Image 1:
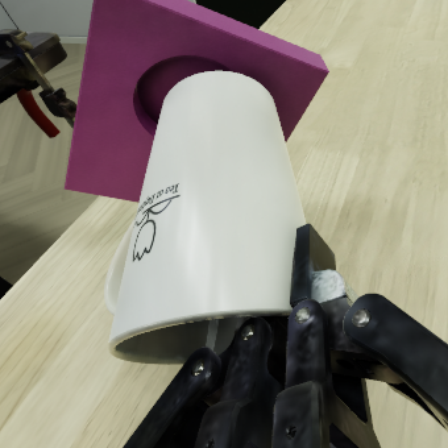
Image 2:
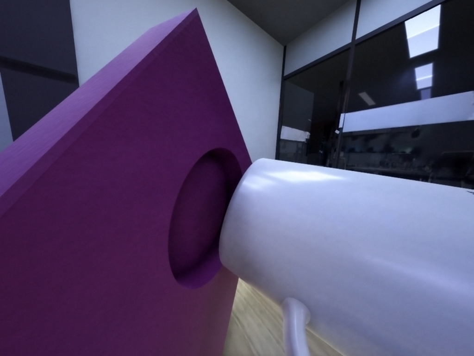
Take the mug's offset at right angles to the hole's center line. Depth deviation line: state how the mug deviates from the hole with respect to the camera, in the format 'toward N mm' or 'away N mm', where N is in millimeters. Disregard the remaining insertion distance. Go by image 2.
away 17.1 mm

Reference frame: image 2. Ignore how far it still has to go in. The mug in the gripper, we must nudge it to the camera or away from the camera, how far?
To the camera, 17.1 mm.

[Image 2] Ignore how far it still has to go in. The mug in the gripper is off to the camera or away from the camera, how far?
Away from the camera, 17.1 mm.

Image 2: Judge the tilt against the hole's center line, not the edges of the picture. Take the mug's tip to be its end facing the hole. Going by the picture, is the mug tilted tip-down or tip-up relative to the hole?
tip-up

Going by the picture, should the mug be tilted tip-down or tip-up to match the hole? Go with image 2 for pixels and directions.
tip-down

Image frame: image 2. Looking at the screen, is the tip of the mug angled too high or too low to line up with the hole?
Too high

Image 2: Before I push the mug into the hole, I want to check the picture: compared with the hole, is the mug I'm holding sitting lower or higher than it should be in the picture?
higher
